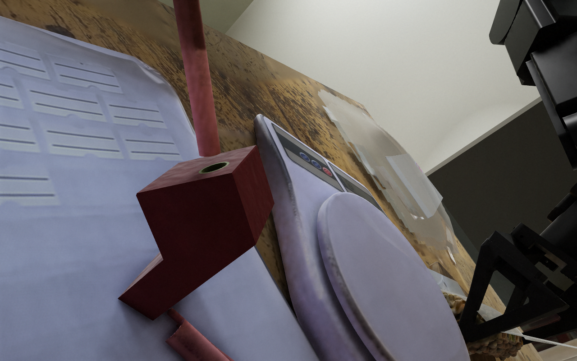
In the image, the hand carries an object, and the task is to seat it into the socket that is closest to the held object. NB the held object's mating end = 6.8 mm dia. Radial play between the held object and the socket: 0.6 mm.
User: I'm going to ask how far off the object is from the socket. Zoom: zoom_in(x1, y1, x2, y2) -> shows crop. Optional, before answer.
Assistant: zoom_in(150, 80, 270, 200)
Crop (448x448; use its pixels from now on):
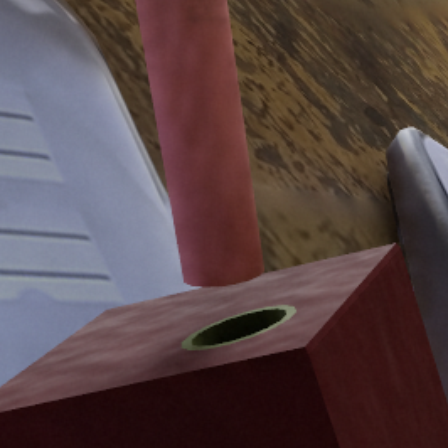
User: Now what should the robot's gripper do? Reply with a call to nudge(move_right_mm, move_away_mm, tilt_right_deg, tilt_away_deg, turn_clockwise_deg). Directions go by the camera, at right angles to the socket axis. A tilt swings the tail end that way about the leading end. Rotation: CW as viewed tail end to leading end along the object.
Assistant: nudge(-0.1, -3.2, -10, 6, 0)
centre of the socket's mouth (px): (238, 327)
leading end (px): (225, 286)
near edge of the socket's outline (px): (242, 337)
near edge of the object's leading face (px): (229, 297)
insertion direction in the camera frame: [0.26, 0.92, 0.31]
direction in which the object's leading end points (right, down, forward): [0.07, 0.93, 0.36]
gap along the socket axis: 3.0 mm
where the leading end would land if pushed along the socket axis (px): (237, 318)
